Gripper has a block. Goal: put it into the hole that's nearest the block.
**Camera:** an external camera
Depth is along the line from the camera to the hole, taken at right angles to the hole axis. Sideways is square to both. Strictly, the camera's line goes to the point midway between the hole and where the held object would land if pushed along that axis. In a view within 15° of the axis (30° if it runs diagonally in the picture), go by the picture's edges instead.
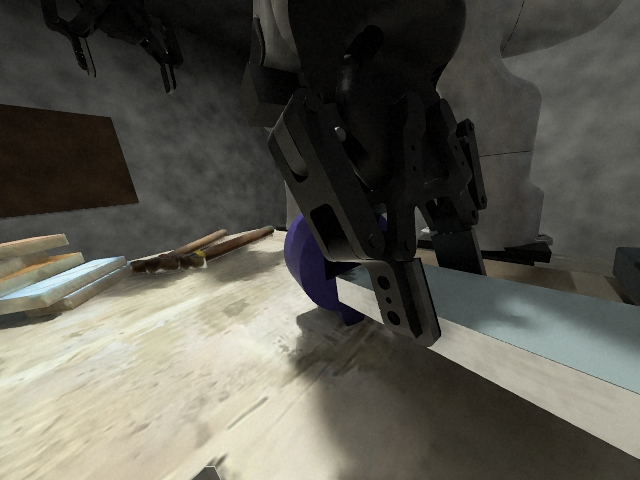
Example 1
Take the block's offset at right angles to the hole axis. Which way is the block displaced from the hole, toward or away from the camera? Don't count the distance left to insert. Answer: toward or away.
toward
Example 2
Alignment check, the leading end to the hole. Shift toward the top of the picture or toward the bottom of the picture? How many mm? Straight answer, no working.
7.2 mm up
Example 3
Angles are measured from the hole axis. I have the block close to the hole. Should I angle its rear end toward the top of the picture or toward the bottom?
Bottom
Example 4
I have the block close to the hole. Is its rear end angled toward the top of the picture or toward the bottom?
Top
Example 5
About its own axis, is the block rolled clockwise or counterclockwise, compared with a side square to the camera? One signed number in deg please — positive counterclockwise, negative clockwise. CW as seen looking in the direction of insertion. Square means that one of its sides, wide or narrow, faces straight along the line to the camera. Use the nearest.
33
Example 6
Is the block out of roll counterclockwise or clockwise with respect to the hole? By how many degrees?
1 deg counterclockwise
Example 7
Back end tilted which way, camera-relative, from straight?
Away from the camera.
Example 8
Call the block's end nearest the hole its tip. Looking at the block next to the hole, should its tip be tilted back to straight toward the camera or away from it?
Its tip should be tilted back away from the camera.
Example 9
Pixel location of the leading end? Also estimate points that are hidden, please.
x=362, y=276
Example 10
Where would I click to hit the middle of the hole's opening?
x=352, y=260
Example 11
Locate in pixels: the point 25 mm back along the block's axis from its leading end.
x=390, y=285
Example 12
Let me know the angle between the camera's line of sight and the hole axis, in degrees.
38
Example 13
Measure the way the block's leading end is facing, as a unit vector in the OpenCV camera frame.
[-0.58, -0.10, 0.81]
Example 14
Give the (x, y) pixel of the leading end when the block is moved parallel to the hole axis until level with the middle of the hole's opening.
x=345, y=265
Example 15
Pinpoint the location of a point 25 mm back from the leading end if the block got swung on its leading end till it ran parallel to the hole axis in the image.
x=384, y=290
